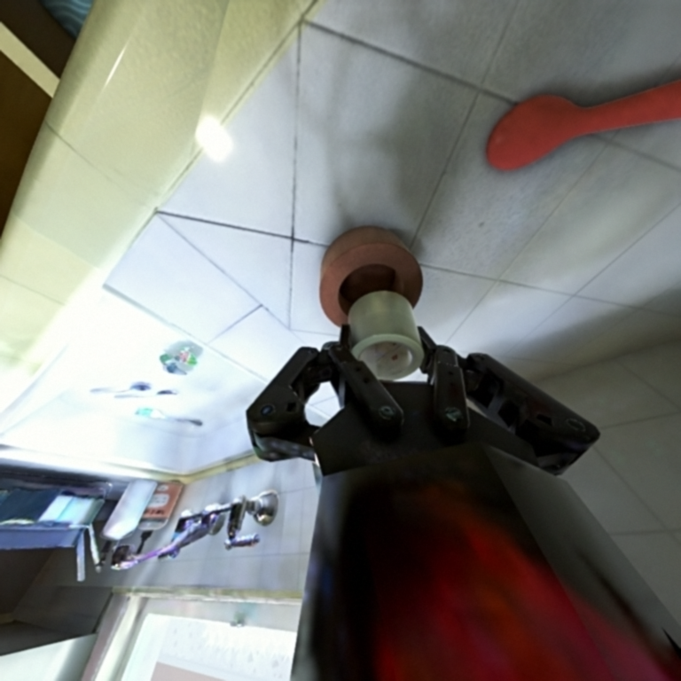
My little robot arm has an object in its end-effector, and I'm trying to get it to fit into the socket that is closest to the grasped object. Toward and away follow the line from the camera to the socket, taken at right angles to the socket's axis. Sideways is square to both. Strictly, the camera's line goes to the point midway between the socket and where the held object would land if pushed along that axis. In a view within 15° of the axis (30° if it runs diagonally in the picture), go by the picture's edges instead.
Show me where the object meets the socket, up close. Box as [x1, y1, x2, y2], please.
[300, 220, 450, 370]
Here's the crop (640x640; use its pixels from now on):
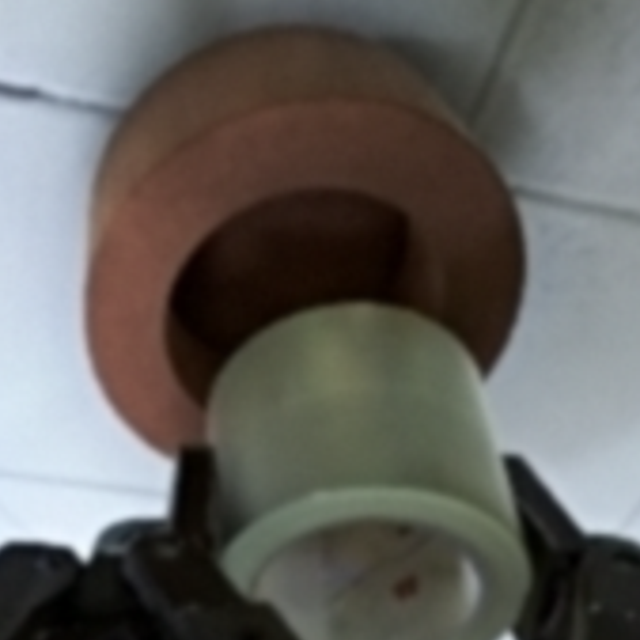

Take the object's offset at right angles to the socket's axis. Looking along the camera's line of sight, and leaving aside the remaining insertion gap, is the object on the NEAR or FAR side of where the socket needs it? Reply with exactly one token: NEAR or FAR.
FAR

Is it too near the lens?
No

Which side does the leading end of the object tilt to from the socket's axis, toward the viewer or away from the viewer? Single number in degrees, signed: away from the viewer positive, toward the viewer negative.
-0.5

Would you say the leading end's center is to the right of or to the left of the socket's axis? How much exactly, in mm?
1.8 mm right

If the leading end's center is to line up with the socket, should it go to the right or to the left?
Left

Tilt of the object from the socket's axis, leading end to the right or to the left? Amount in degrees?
6.6° right

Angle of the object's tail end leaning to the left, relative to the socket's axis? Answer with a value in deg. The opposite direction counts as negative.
6.6

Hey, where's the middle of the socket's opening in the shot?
[303, 326]

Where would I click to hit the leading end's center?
[341, 419]

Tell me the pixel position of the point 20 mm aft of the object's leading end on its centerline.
[349, 487]

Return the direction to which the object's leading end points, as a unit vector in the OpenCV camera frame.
[0.05, -0.73, 0.68]

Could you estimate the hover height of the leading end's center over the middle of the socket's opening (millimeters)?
10.1

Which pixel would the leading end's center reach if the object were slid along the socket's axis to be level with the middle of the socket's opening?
[332, 391]

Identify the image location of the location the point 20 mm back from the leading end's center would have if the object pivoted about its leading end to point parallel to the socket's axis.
[361, 483]
